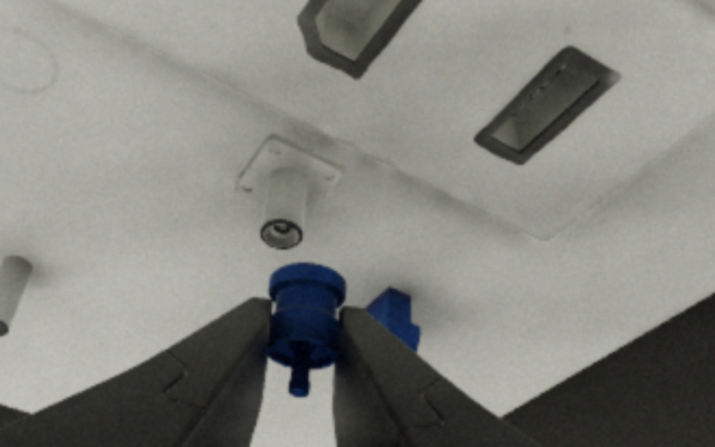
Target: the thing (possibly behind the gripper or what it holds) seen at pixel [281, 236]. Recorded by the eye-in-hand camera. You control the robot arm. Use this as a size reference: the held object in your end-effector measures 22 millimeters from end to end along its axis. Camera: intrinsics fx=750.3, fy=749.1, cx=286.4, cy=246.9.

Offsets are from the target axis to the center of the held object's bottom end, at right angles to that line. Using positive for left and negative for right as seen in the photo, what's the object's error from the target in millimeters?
-6.0 mm

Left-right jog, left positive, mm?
6.0 mm

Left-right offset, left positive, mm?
-6.0 mm

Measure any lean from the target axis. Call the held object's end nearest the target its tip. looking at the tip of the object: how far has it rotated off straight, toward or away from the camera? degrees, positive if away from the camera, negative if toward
-10°

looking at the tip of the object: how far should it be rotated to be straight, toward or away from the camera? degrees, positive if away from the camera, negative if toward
+10°
